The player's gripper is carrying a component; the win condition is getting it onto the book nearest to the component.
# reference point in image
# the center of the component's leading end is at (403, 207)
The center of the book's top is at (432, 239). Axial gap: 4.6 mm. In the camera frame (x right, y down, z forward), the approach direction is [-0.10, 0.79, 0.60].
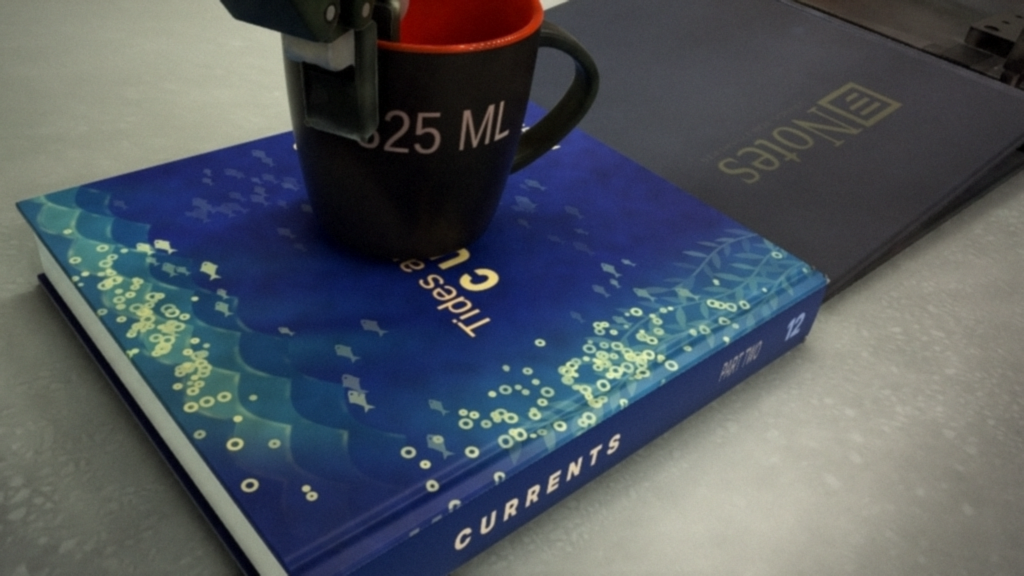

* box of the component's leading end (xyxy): [312, 162, 493, 260]
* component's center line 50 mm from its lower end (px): (409, 91)
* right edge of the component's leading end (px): (493, 213)
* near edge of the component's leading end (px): (400, 260)
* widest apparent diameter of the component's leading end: 181 px
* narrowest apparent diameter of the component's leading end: 98 px
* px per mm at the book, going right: 2.6
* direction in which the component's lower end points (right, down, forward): [-0.11, 0.79, 0.61]
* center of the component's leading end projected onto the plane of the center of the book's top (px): (403, 217)
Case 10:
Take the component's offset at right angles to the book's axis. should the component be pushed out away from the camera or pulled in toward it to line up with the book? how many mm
pulled in toward the camera, 15 mm
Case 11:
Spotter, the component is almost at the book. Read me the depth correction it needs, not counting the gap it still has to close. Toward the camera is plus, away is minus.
+15 mm
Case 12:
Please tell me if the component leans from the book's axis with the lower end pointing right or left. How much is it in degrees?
left, 1°
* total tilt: 1°
